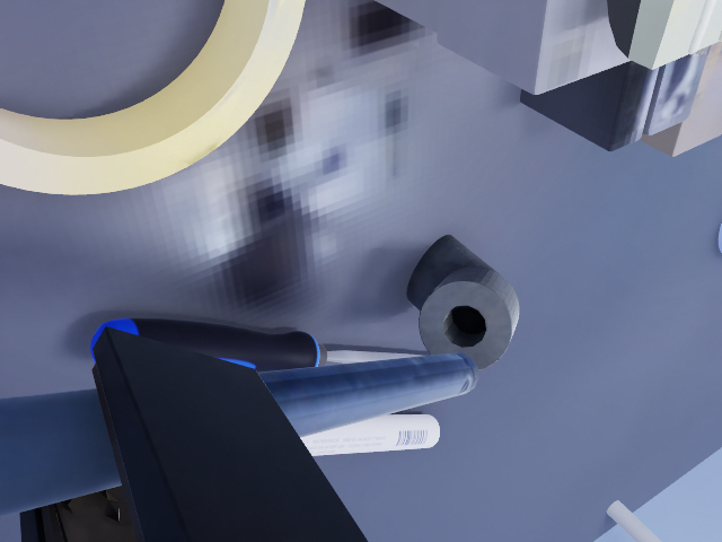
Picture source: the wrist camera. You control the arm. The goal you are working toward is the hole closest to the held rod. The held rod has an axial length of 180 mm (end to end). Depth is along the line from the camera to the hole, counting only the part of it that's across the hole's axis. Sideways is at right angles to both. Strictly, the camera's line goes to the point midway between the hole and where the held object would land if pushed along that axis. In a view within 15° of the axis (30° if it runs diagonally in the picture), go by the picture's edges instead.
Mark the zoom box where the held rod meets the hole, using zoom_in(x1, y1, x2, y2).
zoom_in(340, 240, 550, 450)
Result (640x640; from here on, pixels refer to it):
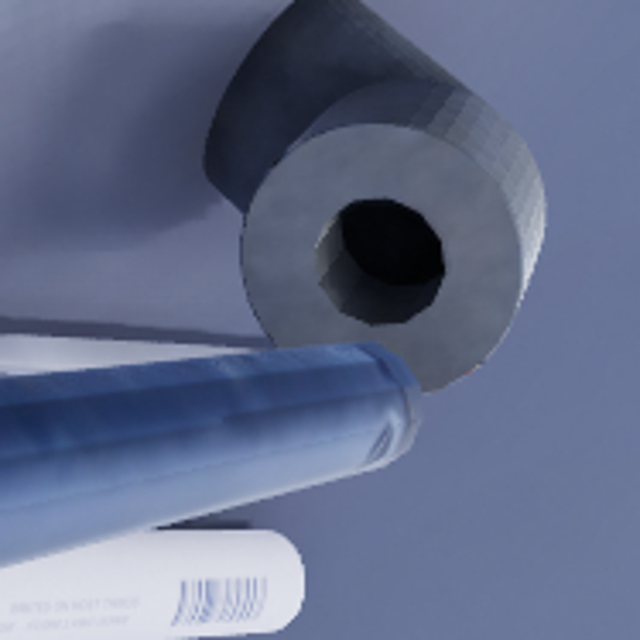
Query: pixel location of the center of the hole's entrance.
(379, 262)
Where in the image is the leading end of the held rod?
(362, 404)
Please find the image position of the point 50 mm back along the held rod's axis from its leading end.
(183, 436)
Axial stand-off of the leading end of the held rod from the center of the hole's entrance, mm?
21.8 mm
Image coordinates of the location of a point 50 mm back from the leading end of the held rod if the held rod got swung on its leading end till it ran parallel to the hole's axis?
(270, 581)
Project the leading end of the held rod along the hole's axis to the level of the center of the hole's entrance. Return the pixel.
(392, 347)
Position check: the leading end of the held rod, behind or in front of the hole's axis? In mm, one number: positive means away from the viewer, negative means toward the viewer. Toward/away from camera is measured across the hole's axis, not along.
8.5
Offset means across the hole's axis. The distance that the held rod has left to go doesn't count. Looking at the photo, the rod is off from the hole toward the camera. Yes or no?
No
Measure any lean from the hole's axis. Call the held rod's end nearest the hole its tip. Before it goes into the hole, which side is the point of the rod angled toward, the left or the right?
It's angled toward the right.
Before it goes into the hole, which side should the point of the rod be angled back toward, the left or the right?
It should be angled back toward the left.
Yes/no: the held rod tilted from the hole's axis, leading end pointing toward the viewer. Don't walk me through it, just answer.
no
